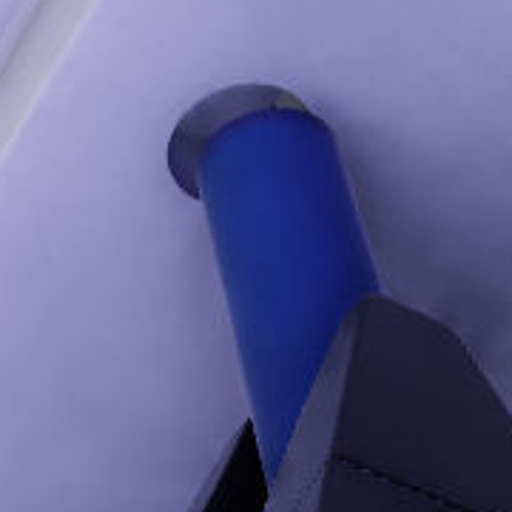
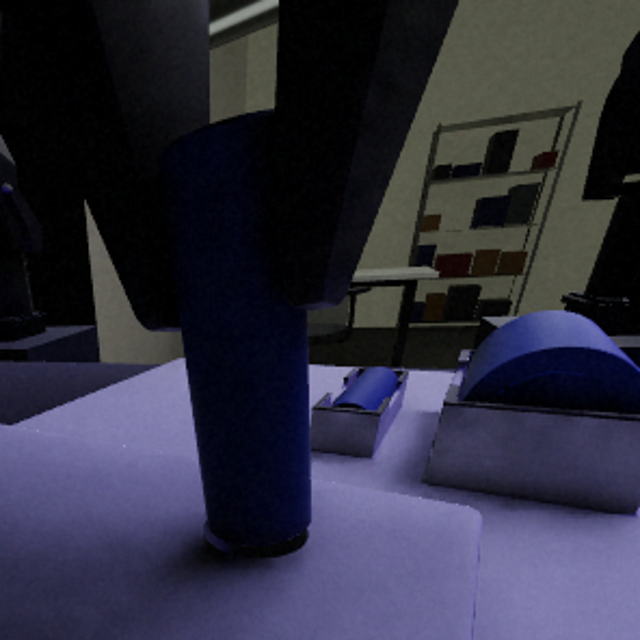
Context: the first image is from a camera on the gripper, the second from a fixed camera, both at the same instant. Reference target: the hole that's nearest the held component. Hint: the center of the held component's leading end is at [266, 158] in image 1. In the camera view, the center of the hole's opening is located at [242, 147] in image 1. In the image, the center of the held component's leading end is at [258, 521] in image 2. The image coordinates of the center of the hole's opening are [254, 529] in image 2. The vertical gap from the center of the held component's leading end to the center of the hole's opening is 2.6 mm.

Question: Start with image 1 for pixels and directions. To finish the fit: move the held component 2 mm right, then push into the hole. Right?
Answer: No. That move goes the wrong way. Swing the held component's back end 4 degrees right and 6 degrees to the near side, pivoting on its leading end. Move the held component 2 mm left. Then slide it straight in.
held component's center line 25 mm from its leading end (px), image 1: [312, 331]
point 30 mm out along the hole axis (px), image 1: [309, 328]
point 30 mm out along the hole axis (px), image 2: [267, 337]
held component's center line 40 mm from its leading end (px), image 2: [234, 234]
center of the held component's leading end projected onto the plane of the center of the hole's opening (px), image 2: [257, 535]
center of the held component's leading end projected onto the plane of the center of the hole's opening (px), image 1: [260, 144]

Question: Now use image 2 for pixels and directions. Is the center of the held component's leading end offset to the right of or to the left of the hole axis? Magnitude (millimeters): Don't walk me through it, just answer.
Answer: right, 1 mm

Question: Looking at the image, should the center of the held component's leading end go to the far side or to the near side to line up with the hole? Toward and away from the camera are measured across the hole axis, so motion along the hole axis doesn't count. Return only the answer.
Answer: far side

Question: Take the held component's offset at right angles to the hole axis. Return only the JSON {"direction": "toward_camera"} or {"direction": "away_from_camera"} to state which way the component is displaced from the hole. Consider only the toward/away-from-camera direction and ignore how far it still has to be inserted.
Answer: {"direction": "toward_camera"}
